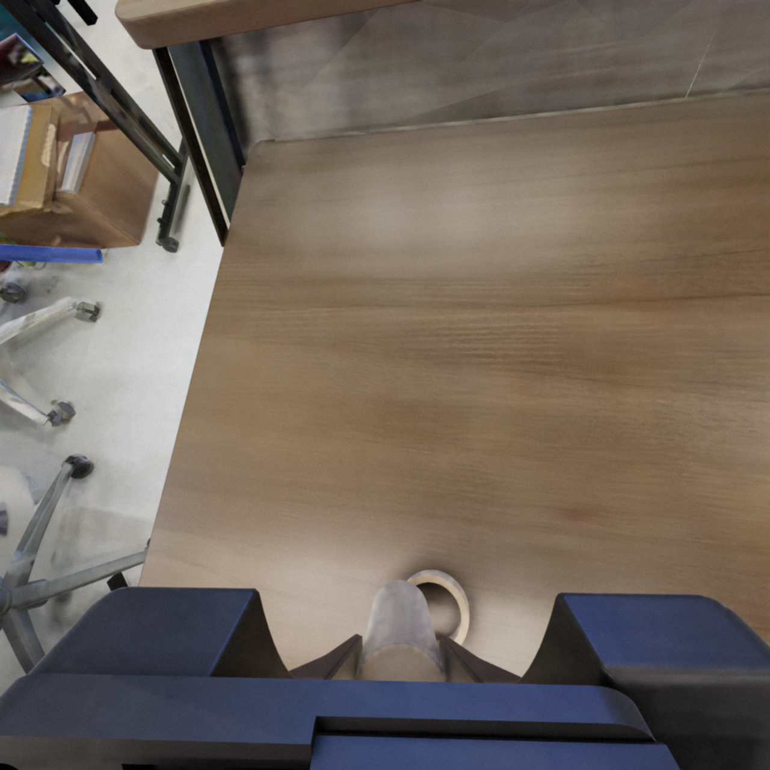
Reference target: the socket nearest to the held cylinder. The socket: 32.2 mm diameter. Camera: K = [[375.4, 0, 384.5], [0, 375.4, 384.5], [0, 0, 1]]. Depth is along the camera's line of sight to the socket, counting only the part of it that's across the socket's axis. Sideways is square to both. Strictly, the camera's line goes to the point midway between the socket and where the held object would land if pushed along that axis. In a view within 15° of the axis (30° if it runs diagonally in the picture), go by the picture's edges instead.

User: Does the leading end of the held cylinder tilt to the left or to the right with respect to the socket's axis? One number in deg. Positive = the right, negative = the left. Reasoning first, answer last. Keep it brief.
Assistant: Leading end at (400, 610)
50 mm back along its center line: (400, 648)
If it were straight, that would be at (378, 646)
The difference has a component of 21.3 px to the right
At about 2.63 px/mm, that's 21.3 / 2.63 = 8.1 mm
Its tail end leans asin(8.1 / 50) = 9° that way, so its leading end points to the left
Answer: -9
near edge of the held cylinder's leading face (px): (412, 583)
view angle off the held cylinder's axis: 15 degrees
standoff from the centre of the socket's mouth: 9.5 mm
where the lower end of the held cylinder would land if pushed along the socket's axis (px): (403, 605)
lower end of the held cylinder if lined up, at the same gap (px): (428, 621)
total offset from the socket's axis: 15.6 mm
